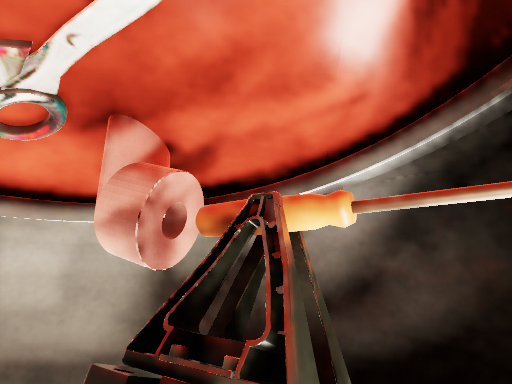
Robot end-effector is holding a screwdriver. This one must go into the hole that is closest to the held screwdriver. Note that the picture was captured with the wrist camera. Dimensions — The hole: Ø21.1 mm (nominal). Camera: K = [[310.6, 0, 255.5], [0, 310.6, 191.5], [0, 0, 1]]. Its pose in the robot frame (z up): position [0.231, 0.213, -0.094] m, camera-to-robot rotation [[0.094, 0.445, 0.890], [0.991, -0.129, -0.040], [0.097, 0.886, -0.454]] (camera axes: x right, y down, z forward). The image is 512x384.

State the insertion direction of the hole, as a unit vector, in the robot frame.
[0.18, -0.88, -0.44]
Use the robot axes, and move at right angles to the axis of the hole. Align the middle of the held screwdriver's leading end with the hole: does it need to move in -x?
No
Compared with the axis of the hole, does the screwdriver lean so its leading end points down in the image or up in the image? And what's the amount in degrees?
16° down
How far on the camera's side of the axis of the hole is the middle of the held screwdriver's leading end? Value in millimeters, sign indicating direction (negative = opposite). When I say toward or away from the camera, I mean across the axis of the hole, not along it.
4.6
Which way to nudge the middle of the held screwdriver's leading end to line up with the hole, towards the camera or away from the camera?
Away
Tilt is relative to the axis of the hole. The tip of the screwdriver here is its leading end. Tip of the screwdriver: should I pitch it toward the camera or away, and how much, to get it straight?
Toward, 11°
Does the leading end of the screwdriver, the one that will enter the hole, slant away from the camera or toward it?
away
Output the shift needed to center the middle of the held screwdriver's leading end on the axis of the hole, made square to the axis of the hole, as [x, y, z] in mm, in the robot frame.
[5.3, 0.0, 2.1]
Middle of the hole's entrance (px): (175, 220)
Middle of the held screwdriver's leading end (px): (200, 221)
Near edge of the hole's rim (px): (163, 217)
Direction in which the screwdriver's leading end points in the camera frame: [-0.86, 0.13, 0.49]
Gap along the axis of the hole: 18.6 mm
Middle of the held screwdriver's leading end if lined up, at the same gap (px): (203, 229)
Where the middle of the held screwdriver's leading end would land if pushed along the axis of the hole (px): (172, 213)
